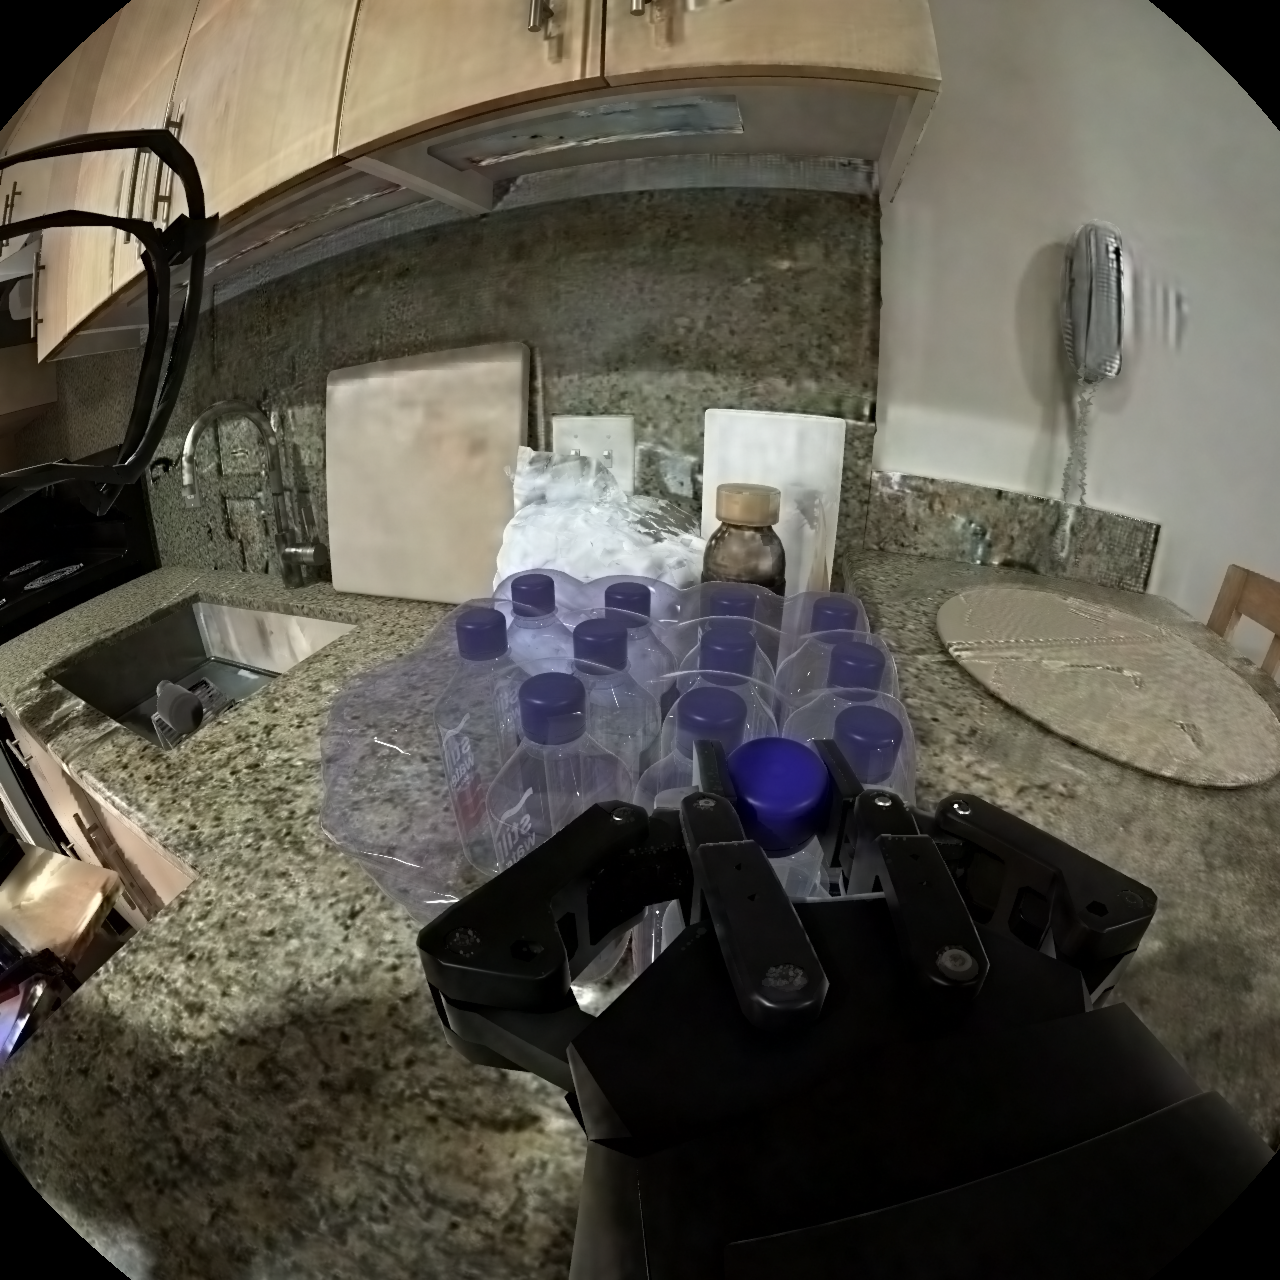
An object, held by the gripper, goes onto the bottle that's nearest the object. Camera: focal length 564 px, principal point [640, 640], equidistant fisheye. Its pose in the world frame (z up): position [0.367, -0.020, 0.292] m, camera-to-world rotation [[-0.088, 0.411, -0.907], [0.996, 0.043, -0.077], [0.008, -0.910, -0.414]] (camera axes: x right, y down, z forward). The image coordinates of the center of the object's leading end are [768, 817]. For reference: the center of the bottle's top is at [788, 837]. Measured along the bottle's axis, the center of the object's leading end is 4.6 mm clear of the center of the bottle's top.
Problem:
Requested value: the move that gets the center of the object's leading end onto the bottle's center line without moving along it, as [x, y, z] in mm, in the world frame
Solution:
[3.2, 6.1, 0.0]

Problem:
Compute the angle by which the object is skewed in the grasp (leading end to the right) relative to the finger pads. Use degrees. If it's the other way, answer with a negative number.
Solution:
3

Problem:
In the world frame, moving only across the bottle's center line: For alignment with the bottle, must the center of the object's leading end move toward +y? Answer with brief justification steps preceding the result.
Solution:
Move to the right ≈ 6.7 mm, along [0.25, 0.97, 0.00]
Move further from the camera ≈ -1.6 mm, along [-0.97, 0.25, 0.00]
y: 6.7 × 0.97 + -1.6 × 0.25 = 6.1 mm
Answer: Yes

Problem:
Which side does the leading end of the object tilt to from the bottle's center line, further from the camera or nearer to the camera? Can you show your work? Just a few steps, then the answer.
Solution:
Leading end at [768, 817]
20 mm back along its center line: [776, 770]
If it were straight, that would be at [778, 762]
The difference has a component of 7.3 px nearer to the camera
At about 2.23 px/mm, that's 7.3 / 2.23 = 3.3 mm
Its top leans asin(3.3 / 20) = 9° that way, so its leading end points further from the camera
Answer: Further

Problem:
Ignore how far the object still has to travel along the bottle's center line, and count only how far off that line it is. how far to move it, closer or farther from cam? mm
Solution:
closer, 1.6 mm

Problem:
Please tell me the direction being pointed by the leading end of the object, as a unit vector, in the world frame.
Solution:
[-0.16, 0.04, -0.99]

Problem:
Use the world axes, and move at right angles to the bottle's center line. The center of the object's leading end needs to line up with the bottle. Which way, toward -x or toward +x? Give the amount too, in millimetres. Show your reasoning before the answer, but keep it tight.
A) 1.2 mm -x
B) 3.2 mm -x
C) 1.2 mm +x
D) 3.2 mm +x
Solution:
Move to the right ≈ 6.7 mm, along [0.25, 0.97, 0.00]
Move further from the camera ≈ -1.6 mm, along [-0.97, 0.25, 0.00]
x: 6.7 × 0.25 + -1.6 × -0.97 = 3.2 mm
Answer: D
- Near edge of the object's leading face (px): [759, 858]
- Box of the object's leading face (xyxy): [718, 780, 818, 859]
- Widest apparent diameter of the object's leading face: 101 px
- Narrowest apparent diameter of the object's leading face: 78 px
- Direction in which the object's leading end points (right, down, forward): [0.05, 0.84, 0.55]
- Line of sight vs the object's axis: 39 deg
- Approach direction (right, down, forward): [-0.01, 0.91, 0.41]
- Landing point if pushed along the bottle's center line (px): [766, 829]
